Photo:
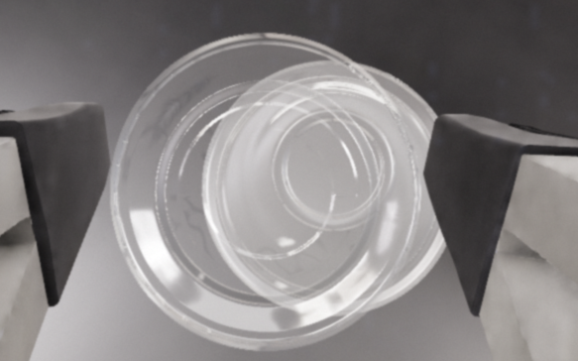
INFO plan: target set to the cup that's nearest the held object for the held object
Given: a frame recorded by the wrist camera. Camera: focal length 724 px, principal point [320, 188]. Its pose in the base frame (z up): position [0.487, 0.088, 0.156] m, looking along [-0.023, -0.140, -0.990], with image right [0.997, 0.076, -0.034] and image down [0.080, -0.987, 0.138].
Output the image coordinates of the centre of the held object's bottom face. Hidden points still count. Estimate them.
[267, 191]
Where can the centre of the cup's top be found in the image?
[329, 192]
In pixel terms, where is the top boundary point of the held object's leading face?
[266, 33]
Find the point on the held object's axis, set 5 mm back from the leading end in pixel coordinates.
[268, 192]
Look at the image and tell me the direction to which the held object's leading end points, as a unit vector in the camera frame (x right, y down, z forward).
[-0.08, 0.00, 1.00]
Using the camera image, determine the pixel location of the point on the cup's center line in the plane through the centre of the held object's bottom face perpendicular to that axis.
[328, 203]
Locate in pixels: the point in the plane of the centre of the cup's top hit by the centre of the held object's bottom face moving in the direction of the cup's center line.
[275, 181]
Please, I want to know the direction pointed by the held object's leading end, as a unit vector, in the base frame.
[-0.10, -0.14, -0.98]
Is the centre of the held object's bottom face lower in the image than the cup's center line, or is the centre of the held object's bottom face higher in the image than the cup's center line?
Higher
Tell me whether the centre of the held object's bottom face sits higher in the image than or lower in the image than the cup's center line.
Higher
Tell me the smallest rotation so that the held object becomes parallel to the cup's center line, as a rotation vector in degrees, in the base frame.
[8, -6, 0]
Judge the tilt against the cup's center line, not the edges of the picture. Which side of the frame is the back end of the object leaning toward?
Right
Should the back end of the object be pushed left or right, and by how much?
Left, 6.5°
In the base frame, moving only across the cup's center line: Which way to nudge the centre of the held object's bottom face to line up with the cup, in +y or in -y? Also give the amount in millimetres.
-y, 1.0 mm
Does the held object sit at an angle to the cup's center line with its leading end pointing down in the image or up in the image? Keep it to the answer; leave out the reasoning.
Down
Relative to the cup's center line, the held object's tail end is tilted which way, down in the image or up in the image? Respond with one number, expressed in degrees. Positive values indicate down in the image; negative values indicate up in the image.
-7.8
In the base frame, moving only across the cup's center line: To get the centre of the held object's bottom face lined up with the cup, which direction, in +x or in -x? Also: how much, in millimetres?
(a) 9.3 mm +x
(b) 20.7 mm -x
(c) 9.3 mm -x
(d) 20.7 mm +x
a
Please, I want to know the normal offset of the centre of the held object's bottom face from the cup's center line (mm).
9.4 mm
